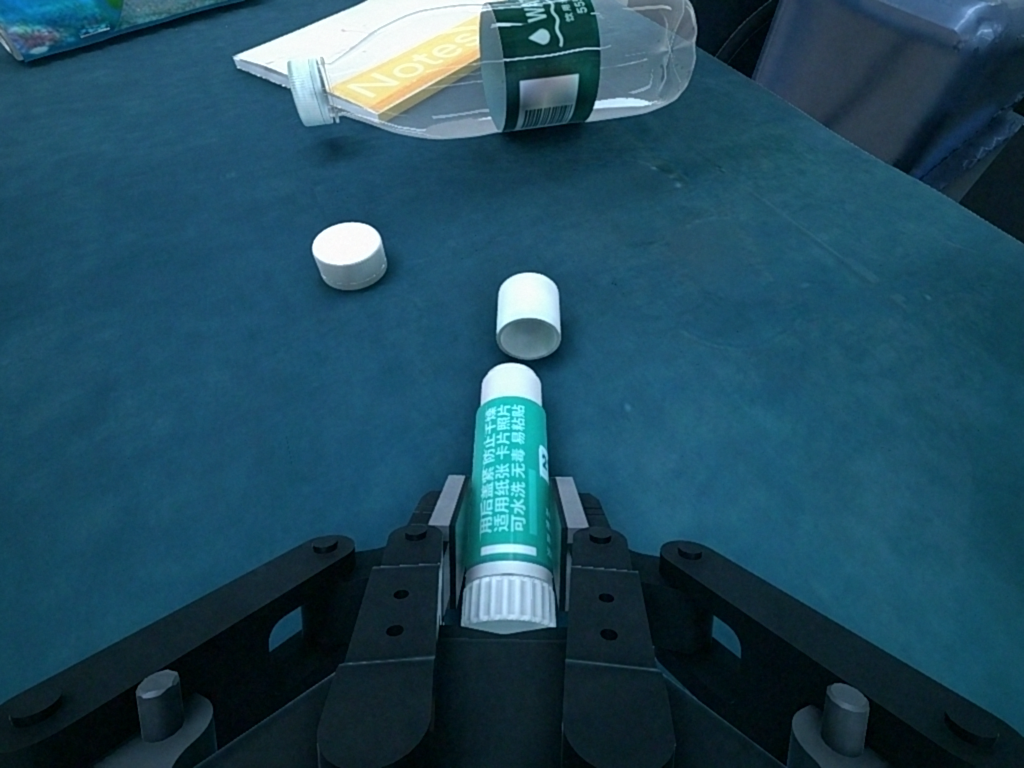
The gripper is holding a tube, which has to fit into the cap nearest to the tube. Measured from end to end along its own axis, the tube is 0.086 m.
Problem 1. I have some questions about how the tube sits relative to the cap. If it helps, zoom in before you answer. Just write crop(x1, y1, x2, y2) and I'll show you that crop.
crop(370, 270, 760, 660)
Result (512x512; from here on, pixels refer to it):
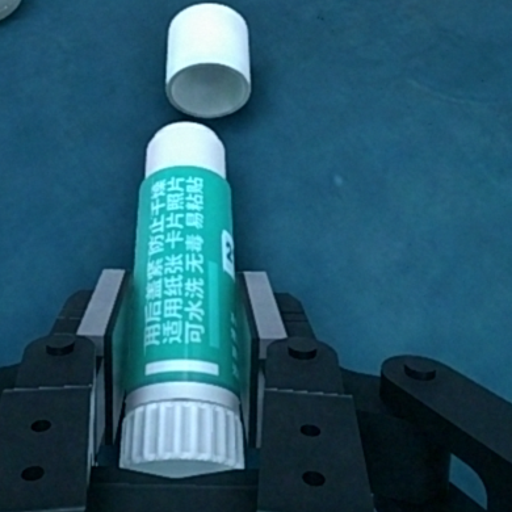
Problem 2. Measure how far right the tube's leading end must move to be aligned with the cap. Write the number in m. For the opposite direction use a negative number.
0.006
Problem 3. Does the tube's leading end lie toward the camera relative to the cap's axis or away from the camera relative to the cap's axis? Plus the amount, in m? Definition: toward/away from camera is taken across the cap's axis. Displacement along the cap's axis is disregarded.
0.000 m
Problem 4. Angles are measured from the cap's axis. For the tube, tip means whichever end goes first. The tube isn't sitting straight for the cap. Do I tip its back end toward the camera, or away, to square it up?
Away
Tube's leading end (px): [185, 144]
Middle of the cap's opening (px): [208, 91]
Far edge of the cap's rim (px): [207, 114]
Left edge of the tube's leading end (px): [152, 144]
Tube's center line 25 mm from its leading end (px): [184, 218]
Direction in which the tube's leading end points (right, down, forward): [0.01, -0.76, 0.65]
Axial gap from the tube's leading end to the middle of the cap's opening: 0.019 m
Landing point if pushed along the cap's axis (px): [187, 92]
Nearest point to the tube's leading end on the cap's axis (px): [208, 144]
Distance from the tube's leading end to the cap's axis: 0.006 m
